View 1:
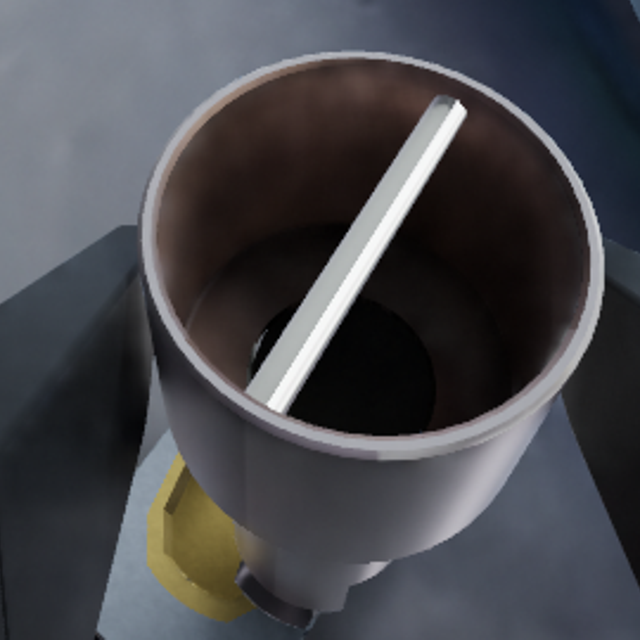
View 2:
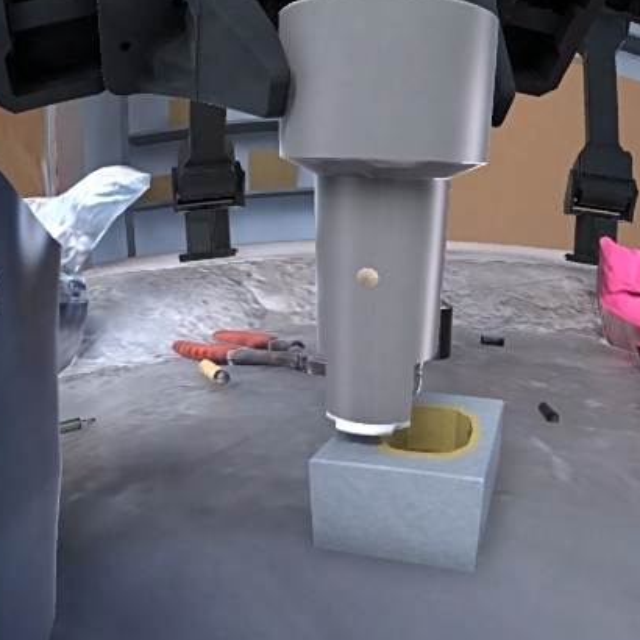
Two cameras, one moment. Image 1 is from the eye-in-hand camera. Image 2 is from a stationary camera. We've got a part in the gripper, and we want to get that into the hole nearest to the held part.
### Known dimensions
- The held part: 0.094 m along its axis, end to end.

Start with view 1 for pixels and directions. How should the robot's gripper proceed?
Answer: Swing the part's top 2 degrees left and 10 degrees down in the image, pivoting on its lower end. Shift the part 12.0 mm left and 5.4 mm up in the image. Then guide it straight in.
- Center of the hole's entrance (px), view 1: (246, 488)
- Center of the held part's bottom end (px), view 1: (317, 518)
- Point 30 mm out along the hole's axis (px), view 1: (237, 461)
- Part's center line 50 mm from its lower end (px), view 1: (336, 404)
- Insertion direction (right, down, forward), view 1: [0.05, 0.50, 0.86]
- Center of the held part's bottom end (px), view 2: (375, 406)
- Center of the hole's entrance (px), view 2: (427, 427)
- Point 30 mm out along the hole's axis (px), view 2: (431, 310)
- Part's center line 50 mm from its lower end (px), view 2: (381, 207)
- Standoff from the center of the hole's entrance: 5.3 mm
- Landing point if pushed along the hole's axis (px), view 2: (375, 426)
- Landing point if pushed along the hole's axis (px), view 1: (316, 521)
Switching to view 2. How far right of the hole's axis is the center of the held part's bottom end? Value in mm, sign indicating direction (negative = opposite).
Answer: -13.2
